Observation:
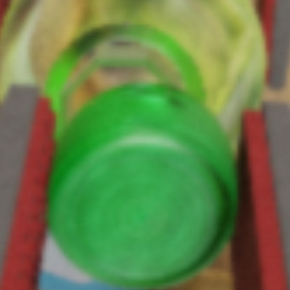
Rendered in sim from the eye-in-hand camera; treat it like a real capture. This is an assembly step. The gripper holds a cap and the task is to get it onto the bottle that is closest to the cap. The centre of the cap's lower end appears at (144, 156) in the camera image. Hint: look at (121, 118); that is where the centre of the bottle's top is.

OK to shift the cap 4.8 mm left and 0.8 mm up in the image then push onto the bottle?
No. Swing the cap's tail end 18° up in the image, pivoting on its leading end. Then make that move, and guide it straight on.
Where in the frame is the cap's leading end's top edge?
(143, 80)
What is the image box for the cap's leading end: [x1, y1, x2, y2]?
[58, 81, 228, 228]
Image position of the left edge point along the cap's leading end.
(58, 158)
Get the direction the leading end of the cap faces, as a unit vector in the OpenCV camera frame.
[-0.06, -0.34, 0.94]
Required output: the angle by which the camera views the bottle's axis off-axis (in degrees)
12°
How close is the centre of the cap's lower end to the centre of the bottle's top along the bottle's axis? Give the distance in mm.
Hard to tell from nearly end-on: about 22 to 45 mm. A look from the side would settle it.
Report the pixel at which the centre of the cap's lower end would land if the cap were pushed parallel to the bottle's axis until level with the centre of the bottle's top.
(147, 122)
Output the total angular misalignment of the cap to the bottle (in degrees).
18°
